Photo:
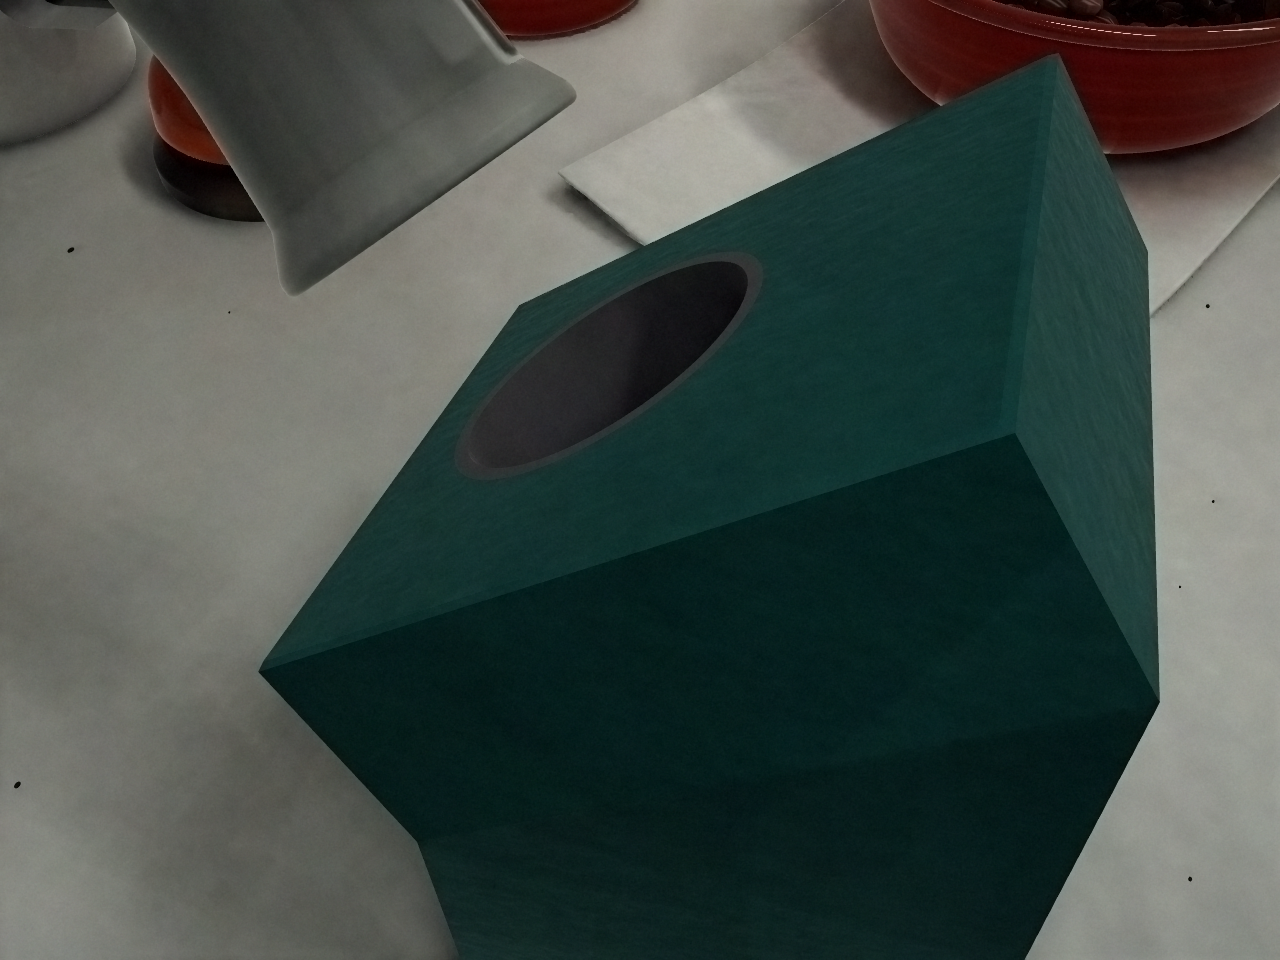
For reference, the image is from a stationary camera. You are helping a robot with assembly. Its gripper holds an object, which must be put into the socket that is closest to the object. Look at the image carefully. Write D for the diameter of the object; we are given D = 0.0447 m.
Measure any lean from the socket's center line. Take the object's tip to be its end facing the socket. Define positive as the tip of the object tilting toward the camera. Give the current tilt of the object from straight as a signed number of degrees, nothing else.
8
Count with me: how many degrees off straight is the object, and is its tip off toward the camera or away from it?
8 degrees, toward the camera.
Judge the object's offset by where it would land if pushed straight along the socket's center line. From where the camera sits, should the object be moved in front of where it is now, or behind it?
behind
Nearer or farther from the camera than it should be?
nearer
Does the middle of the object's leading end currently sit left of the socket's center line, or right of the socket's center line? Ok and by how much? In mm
Left, 6.2 mm
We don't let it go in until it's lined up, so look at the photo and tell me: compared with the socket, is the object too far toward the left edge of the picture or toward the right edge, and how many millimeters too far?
Toward the left edge, 6.2 mm
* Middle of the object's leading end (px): (435, 199)
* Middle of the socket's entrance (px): (603, 360)
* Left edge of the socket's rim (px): (468, 454)
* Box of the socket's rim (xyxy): [468, 261, 747, 468]
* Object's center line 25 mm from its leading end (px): (314, 26)
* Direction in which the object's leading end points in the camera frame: [0.55, 0.79, 0.27]
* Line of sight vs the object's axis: 90°
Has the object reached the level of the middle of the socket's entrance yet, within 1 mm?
No
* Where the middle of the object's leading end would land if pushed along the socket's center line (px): (569, 389)
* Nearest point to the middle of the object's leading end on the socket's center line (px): (474, 169)
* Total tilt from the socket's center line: 8°
